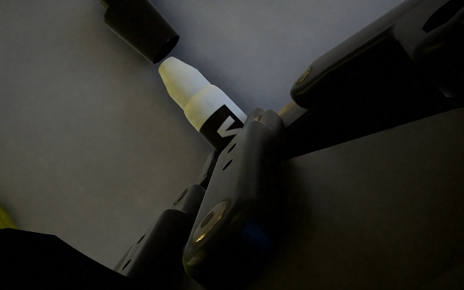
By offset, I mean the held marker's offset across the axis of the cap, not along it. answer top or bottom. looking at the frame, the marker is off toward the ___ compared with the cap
bottom
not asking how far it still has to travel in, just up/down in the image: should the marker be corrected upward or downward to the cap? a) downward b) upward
b
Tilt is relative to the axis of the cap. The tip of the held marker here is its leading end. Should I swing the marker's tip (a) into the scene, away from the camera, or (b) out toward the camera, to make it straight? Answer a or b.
b
